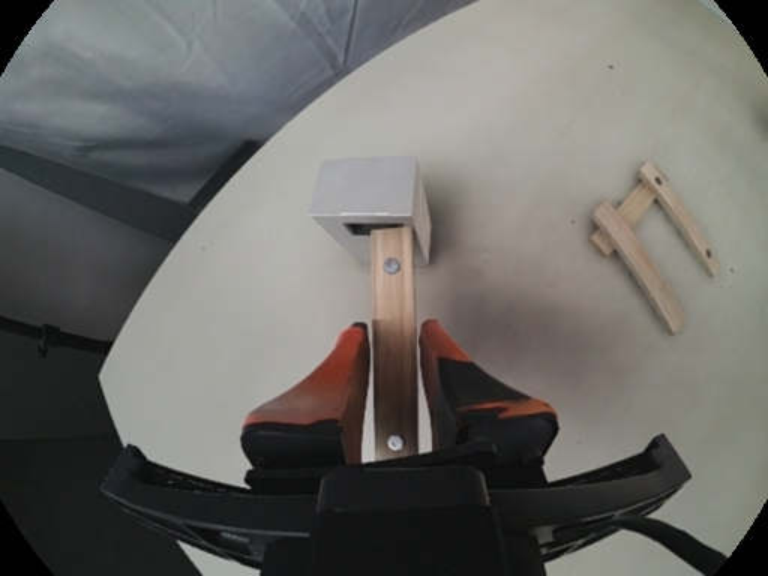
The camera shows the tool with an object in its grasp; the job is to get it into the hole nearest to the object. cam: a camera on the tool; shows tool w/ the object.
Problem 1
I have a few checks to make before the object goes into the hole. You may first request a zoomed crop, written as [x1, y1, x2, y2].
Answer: [300, 190, 500, 390]
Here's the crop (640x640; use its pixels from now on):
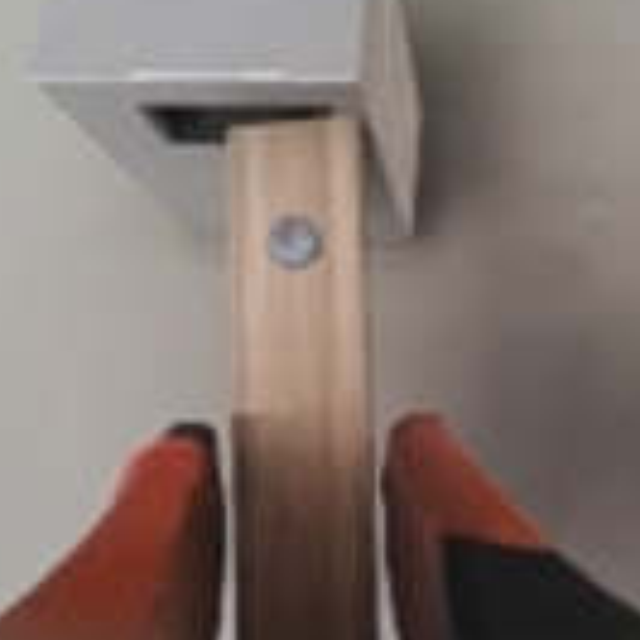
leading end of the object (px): (295, 130)
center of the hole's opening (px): (243, 126)
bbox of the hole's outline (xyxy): [153, 107, 330, 145]
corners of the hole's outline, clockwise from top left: (153, 107), (315, 110), (330, 145), (180, 141)
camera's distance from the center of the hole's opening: 14.4 cm
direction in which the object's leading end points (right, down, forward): [-0.02, -0.98, 0.21]
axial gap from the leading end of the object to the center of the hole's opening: 1.3 mm
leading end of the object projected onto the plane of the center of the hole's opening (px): (296, 121)
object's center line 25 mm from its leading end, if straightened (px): (275, 300)
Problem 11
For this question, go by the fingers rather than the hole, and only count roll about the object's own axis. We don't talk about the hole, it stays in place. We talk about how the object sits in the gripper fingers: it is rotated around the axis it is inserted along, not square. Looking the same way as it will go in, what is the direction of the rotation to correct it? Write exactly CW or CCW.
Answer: CW
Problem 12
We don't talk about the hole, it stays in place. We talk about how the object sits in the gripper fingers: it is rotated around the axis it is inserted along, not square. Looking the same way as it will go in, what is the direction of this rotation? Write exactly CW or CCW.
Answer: CCW
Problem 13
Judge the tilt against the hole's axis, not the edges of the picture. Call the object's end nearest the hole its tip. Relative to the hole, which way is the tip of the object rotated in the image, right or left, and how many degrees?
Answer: Left, 8 degrees
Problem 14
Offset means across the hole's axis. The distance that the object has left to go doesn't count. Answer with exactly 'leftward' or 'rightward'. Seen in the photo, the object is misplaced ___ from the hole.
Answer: rightward
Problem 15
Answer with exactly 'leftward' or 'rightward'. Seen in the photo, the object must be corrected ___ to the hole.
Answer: leftward
